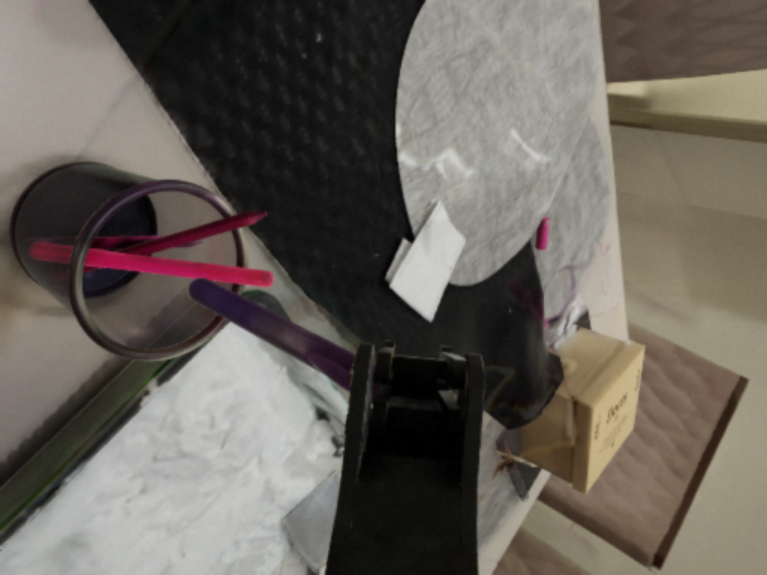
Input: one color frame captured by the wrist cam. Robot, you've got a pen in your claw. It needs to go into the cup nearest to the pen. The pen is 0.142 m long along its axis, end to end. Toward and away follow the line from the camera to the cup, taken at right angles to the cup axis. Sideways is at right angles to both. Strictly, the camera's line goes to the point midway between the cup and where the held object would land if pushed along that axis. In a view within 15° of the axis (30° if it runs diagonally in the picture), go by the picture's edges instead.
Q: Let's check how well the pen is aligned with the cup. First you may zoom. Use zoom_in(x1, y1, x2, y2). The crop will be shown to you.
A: zoom_in(40, 90, 400, 450)
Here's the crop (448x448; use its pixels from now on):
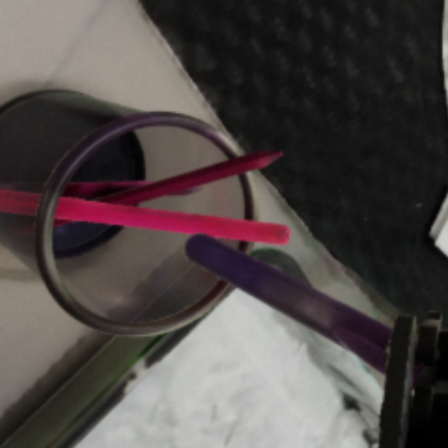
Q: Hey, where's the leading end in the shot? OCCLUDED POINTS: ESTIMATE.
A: (195, 245)
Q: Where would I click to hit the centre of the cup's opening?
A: (162, 229)
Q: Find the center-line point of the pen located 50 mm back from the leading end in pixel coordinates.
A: (278, 291)
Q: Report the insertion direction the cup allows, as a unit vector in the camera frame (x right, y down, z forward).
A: [-0.73, -0.29, 0.62]
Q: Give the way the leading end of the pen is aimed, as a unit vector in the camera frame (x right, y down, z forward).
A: [-0.72, -0.28, 0.63]
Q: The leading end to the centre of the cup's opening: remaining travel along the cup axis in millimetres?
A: 35.0 mm
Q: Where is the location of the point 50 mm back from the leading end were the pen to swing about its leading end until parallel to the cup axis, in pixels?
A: (280, 291)
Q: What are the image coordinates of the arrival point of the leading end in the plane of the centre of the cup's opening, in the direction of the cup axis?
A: (146, 220)
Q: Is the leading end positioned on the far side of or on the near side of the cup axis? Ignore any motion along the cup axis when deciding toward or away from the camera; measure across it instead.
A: near side
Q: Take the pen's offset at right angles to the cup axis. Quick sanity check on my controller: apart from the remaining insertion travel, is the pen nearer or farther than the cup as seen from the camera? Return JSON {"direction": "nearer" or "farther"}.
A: {"direction": "nearer"}
